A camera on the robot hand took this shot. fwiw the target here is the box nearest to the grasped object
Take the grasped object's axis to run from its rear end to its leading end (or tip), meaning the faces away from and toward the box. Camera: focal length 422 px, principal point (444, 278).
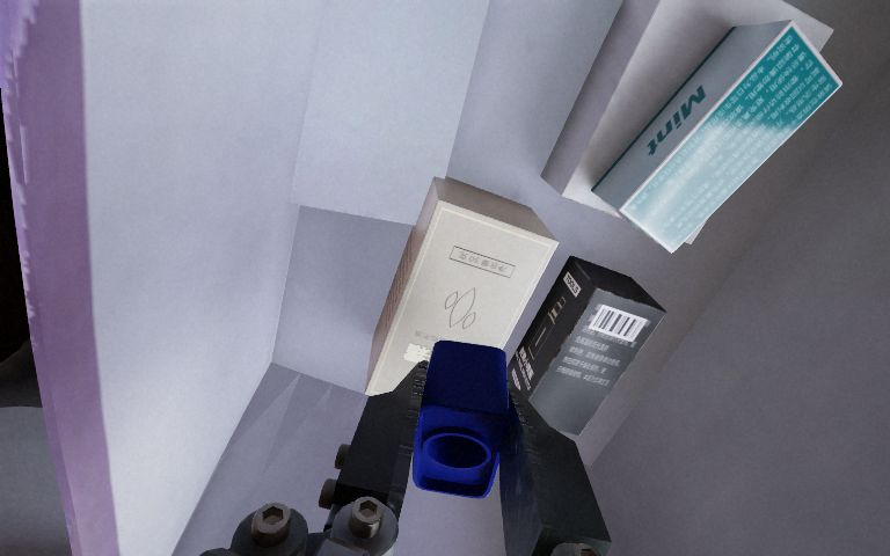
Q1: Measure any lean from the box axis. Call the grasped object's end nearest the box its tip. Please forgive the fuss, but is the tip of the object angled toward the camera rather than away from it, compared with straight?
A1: Yes
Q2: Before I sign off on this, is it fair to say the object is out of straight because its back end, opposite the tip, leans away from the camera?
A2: Yes
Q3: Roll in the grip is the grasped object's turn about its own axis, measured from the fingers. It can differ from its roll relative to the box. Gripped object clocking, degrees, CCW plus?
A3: +7°
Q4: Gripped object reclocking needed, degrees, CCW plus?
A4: -7°
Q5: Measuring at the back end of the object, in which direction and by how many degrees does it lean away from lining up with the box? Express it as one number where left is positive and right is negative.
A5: +13°
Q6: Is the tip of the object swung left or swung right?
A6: It's swung right.
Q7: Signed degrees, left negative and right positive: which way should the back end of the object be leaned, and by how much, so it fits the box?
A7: +13°
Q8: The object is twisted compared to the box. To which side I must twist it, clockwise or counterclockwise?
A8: Clockwise
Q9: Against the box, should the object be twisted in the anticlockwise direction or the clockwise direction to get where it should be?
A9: clockwise
